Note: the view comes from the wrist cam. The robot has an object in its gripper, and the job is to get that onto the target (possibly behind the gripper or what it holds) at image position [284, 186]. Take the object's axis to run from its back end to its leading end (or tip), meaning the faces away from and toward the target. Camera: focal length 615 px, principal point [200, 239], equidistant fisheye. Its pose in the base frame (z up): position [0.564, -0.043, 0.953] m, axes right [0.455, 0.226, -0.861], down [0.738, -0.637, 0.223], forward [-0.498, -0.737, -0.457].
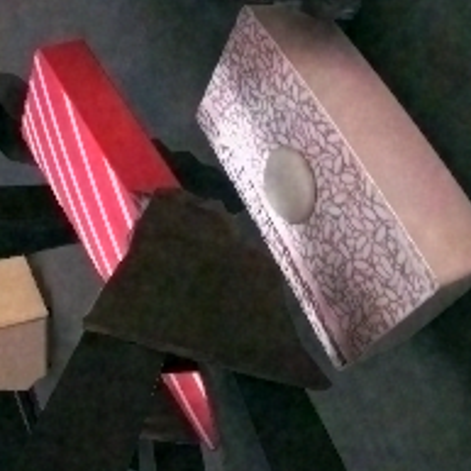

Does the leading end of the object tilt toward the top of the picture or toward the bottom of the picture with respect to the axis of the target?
up

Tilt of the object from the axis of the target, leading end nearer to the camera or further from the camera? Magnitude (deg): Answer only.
further, 6 deg

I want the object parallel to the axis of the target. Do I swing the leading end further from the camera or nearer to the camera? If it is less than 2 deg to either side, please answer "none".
nearer

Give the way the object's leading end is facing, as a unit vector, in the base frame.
[-0.14, -0.01, -0.99]

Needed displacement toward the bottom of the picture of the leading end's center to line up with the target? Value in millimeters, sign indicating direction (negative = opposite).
-1.8

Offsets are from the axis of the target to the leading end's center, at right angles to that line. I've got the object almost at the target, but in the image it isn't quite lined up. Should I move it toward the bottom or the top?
top

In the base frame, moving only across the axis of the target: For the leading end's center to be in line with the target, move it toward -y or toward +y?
+y

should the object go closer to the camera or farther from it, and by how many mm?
closer to the camera, 2.4 mm

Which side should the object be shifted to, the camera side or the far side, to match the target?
The camera side, 2.4 mm.

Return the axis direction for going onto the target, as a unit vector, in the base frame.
[0.00, 0.00, -1.00]

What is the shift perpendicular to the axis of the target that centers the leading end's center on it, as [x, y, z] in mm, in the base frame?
[0.0, 3.0, 0.0]

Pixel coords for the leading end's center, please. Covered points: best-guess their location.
[161, 225]

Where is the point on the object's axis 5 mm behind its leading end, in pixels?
[138, 233]

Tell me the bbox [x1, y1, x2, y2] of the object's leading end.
[59, 34, 315, 425]

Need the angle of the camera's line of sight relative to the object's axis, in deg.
61 deg

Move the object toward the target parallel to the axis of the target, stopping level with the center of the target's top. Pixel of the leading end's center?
[279, 197]
